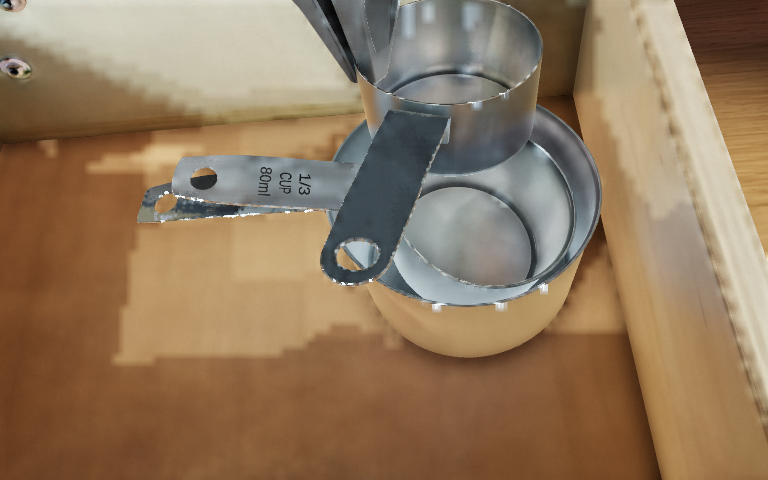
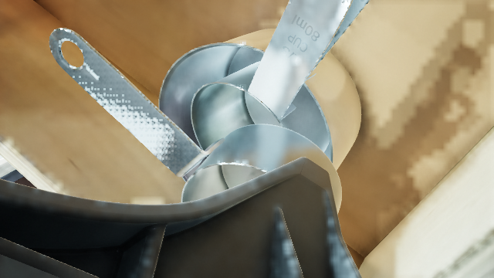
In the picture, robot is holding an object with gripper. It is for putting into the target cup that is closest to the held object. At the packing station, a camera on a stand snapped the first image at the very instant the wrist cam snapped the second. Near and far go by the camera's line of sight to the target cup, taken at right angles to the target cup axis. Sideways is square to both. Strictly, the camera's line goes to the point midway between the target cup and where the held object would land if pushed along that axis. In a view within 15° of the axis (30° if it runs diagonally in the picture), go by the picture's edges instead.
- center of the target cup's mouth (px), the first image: (460, 186)
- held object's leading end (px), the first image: (450, 124)
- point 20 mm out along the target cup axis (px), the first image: (460, 146)
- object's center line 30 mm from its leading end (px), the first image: (450, 44)
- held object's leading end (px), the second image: (276, 178)
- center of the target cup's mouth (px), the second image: (239, 142)
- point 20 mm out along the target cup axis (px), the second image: (211, 165)
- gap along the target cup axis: 4.5 mm
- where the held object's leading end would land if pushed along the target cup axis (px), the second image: (282, 172)
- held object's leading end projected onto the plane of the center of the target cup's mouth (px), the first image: (451, 133)
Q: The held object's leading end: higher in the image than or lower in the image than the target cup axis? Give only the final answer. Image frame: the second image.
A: lower
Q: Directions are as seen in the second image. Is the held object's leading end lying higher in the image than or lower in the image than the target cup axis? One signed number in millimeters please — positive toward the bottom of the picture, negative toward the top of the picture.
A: 20.8
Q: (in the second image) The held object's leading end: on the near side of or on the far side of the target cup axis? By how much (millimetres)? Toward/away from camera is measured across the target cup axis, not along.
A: near side, 6.4 mm
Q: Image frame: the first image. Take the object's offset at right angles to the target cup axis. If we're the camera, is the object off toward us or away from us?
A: away from us
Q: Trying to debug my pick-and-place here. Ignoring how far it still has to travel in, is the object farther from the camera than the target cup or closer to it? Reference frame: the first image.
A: Farther
